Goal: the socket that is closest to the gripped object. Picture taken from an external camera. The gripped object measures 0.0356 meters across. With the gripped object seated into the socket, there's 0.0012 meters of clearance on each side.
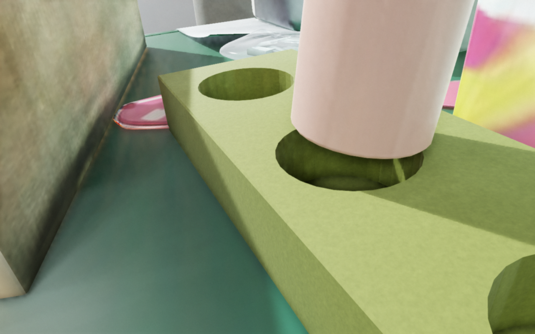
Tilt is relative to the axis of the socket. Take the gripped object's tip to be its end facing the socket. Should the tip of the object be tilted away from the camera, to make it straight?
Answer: Yes
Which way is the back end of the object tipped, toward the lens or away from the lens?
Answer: Away from the lens
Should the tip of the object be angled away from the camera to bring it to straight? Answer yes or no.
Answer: yes
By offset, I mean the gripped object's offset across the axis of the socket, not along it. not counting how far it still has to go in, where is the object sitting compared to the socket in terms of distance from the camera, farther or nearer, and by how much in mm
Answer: farther, 1.8 mm
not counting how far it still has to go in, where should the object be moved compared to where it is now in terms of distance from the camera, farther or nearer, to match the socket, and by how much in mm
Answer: nearer, 1.8 mm
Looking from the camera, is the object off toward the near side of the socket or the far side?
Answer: Far side
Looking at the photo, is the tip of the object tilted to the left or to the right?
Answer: To the left.
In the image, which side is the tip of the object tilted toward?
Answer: Left
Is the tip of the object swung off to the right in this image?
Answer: No.
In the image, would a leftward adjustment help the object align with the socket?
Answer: Yes
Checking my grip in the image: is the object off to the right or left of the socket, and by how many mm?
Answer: Right, 2.7 mm
